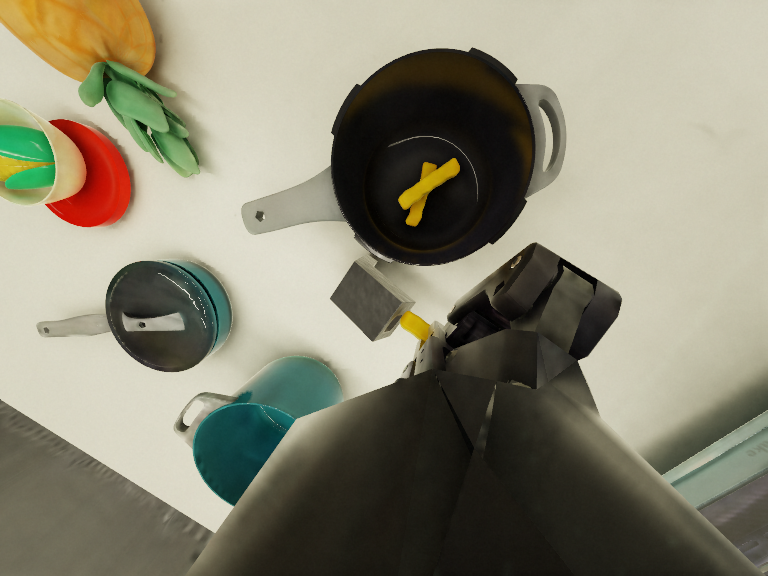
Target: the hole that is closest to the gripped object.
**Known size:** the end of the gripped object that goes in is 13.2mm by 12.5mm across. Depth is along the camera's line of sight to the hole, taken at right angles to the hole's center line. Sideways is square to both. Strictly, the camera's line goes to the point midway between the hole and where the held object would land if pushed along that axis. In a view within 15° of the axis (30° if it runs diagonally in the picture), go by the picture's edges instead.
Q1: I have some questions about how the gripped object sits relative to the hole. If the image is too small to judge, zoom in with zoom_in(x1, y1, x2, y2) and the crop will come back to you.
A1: zoom_in(350, 250, 450, 350)
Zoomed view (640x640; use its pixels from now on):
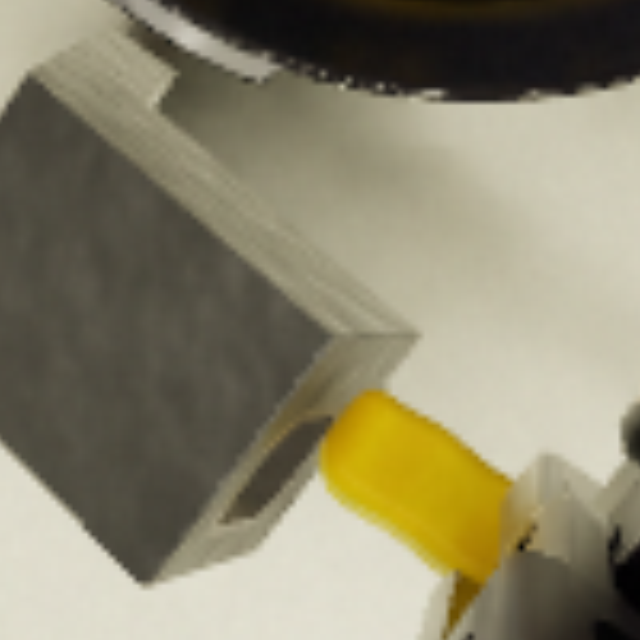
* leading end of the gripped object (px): (335,419)
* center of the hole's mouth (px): (277,470)
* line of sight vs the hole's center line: 76°
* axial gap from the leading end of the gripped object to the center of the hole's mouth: 2.5 mm
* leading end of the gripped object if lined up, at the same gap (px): (293,484)
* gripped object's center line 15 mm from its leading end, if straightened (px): (437,511)
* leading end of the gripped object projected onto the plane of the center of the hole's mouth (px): (319,405)
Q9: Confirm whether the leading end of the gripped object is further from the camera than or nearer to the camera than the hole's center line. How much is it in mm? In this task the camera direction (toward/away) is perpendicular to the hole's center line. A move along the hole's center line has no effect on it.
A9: Hard to tell from this view: somewhere between 8.0 mm nearer and 4.0 mm further. A closer look or another angle would help.
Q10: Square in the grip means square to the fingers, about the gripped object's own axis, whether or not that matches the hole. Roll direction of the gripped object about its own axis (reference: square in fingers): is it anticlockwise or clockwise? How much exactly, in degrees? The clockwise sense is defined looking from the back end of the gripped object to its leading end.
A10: 25° clockwise
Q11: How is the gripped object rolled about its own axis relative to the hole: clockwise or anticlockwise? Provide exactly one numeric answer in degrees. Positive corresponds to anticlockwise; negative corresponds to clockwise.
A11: -25
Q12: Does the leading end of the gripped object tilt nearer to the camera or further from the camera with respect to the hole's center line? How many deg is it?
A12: 5° nearer
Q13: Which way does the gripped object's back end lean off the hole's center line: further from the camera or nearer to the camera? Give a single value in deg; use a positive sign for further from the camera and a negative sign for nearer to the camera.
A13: 5
